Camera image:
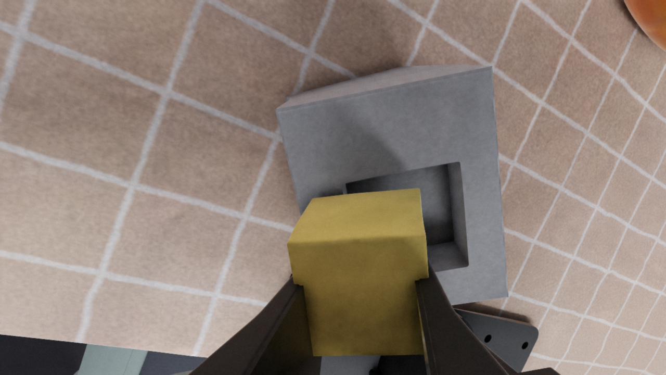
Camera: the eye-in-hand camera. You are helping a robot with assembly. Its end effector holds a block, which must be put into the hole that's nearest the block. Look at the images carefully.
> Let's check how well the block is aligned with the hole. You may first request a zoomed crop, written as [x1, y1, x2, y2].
[190, 20, 540, 370]
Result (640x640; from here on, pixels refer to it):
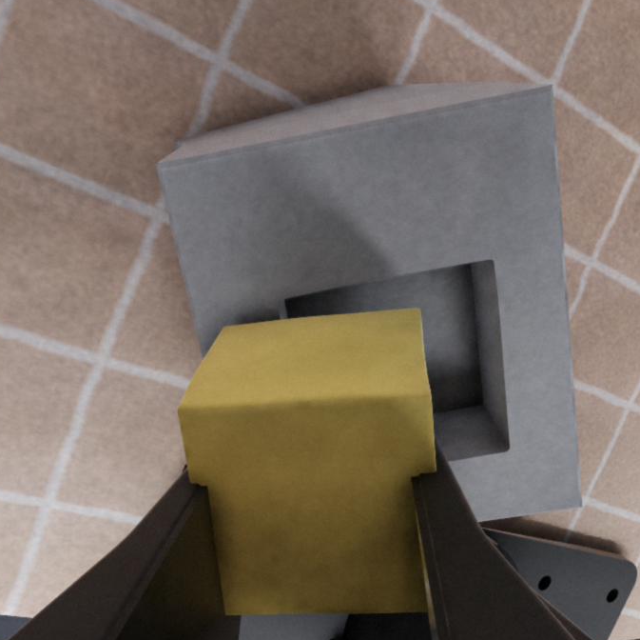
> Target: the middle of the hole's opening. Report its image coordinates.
[398, 377]
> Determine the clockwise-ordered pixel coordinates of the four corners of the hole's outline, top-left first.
[275, 297], [494, 258], [513, 453], [313, 483]
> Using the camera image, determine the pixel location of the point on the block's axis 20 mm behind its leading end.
[323, 462]
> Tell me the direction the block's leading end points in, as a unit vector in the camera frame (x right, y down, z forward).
[0.13, -0.30, 0.95]
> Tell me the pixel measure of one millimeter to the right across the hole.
5.3
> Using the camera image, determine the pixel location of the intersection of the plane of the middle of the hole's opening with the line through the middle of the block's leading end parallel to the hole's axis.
[326, 392]
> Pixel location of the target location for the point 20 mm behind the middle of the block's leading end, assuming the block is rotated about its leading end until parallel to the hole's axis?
[334, 464]
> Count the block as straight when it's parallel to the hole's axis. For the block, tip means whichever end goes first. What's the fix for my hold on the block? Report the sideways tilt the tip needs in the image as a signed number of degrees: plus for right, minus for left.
-5°
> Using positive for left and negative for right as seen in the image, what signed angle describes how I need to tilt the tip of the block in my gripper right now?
5°
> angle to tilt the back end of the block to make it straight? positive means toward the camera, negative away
-2°
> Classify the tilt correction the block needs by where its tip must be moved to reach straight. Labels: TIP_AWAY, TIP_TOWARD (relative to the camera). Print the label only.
TIP_TOWARD
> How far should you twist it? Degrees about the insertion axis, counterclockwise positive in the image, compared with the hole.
+4
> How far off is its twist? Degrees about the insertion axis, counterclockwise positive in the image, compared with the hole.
-4
